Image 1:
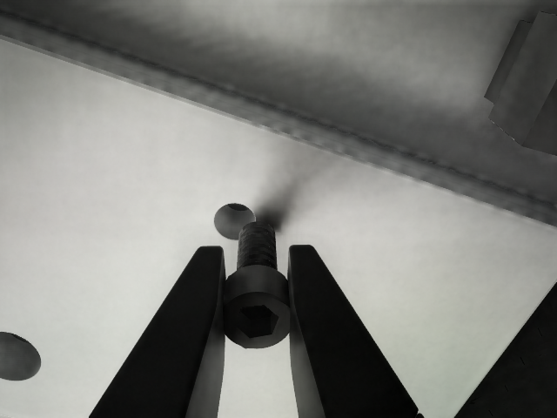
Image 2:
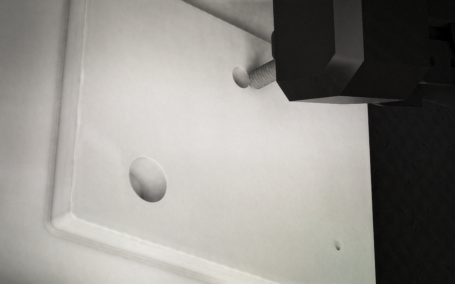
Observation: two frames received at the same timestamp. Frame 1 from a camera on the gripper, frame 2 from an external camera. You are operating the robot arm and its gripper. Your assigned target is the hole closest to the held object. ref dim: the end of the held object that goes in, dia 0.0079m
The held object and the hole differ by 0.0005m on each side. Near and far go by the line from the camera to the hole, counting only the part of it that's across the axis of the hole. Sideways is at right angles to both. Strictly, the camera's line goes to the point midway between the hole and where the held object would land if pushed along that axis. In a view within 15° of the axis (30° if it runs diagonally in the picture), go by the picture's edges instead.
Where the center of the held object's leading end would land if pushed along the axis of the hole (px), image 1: (257, 230)
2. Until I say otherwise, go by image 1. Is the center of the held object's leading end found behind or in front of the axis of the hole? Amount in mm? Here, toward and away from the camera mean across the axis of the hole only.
Behind, 1.2 mm
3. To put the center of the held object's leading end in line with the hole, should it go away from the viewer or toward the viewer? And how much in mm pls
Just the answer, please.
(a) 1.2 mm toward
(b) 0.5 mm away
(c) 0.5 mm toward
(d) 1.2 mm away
a
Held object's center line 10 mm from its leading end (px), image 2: (273, 70)
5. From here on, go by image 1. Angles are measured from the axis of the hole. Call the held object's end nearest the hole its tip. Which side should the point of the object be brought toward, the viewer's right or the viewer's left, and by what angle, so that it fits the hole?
The viewer's right, 3.0°
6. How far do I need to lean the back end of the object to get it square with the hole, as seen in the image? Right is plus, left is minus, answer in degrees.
-3.0°
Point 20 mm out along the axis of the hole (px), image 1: (224, 274)
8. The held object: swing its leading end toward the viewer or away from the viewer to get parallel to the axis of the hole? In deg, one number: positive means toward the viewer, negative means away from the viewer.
0.8
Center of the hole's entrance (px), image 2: (241, 77)
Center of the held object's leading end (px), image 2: (255, 80)
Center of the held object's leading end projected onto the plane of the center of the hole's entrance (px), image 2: (251, 82)
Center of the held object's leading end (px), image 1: (257, 235)
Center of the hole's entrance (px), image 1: (235, 222)
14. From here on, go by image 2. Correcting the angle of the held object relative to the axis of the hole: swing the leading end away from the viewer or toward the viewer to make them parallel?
Away
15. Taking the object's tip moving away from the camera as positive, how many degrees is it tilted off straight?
-3.0°
